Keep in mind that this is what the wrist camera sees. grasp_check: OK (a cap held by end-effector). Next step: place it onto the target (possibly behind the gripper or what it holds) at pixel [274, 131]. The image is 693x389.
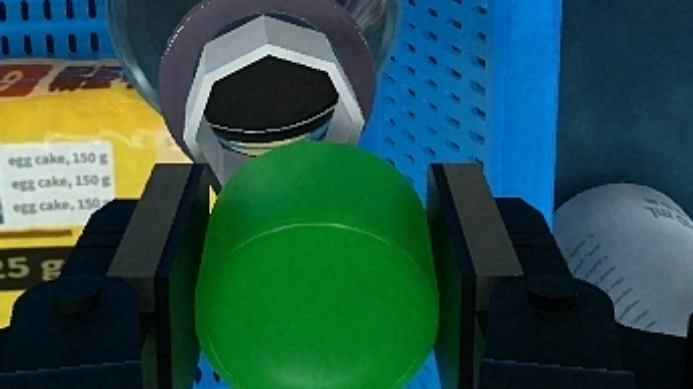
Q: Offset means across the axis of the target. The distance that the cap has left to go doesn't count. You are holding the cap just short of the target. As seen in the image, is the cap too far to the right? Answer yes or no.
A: Yes
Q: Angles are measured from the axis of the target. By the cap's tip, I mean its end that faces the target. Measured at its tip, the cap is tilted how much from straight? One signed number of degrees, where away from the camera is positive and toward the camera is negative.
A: -5.5°
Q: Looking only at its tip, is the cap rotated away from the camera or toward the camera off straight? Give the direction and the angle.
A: Toward the camera, 5.5°
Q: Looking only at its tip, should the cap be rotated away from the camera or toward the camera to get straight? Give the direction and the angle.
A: Away from the camera, 5.5°
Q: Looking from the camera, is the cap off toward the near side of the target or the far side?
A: Far side
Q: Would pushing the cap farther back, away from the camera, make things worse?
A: Yes
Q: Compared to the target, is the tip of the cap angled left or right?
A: Right.
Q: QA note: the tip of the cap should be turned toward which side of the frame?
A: Left
